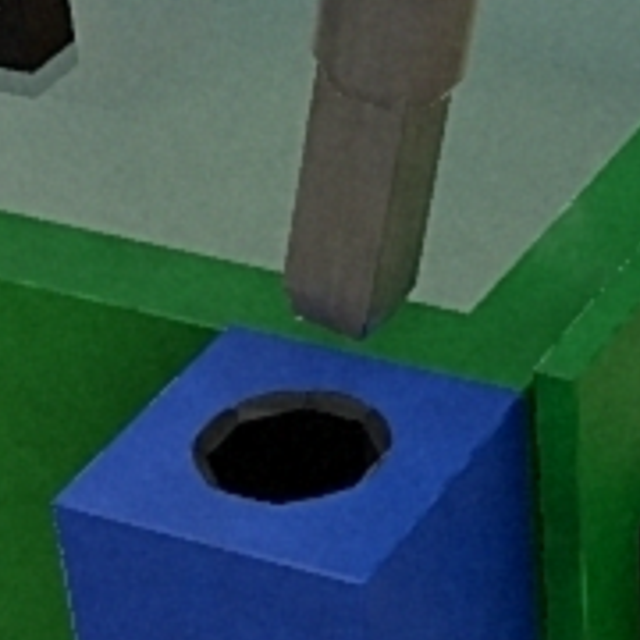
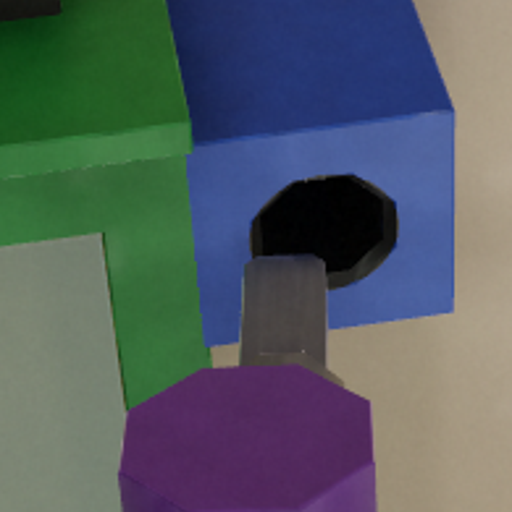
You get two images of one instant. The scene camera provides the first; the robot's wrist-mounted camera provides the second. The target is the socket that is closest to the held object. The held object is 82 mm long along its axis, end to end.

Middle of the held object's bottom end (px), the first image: (343, 316)
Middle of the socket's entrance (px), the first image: (292, 444)
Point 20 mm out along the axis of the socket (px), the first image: (267, 225)
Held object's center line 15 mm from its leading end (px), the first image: (373, 144)
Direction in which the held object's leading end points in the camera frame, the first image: [-0.16, 0.80, 0.58]
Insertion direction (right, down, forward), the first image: [0.06, 0.77, 0.63]
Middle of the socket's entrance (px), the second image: (324, 234)
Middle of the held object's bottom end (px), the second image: (286, 280)
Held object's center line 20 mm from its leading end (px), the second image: (285, 392)
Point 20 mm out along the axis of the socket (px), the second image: (359, 363)
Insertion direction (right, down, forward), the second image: [-0.16, -0.61, 0.77]
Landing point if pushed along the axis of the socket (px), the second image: (272, 221)
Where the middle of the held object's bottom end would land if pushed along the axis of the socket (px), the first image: (353, 416)
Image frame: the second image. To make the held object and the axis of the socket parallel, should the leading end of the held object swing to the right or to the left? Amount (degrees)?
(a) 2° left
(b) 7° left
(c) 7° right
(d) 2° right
b
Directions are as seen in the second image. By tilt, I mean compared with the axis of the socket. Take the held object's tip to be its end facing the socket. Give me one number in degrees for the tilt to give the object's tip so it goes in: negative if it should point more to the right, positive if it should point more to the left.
+7°
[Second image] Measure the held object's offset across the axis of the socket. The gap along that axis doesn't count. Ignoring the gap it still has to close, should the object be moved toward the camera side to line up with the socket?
No
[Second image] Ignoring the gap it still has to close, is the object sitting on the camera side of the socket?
Yes
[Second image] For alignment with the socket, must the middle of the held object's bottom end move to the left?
No
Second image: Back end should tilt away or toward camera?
away
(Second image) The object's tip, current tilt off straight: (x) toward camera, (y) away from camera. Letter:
y
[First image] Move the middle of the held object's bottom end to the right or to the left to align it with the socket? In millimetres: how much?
5.1 mm left
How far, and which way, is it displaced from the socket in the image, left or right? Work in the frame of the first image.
5.1 mm right
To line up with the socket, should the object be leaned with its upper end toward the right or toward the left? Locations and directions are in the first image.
Its upper end should be leaned toward the left.
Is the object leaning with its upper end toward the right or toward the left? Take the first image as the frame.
Its upper end is leaning toward the right.
